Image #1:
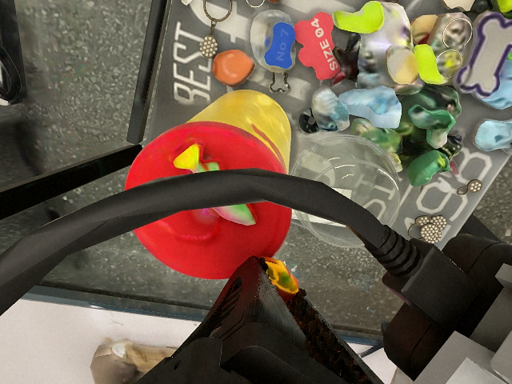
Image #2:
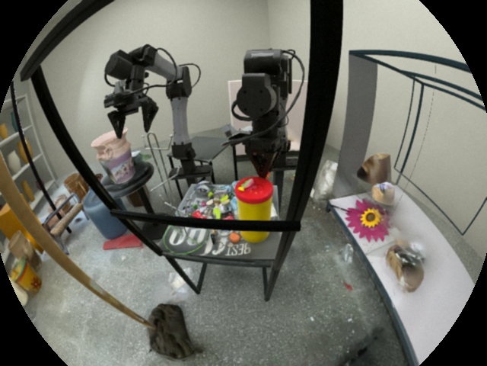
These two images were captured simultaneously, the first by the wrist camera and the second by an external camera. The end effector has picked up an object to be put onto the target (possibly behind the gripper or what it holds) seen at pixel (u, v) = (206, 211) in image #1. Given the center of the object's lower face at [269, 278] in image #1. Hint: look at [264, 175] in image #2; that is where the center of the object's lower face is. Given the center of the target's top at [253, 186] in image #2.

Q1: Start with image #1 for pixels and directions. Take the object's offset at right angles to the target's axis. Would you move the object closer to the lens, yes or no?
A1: Yes
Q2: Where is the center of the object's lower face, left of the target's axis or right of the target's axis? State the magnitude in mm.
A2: Right, 40.4 mm
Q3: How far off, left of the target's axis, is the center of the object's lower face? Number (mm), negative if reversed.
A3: -40.4
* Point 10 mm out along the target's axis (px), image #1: [201, 221]
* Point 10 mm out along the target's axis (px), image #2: [253, 183]
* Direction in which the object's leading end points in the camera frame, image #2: [0.05, 0.82, 0.57]
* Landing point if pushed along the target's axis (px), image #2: [264, 176]
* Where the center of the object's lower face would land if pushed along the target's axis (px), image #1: [269, 273]
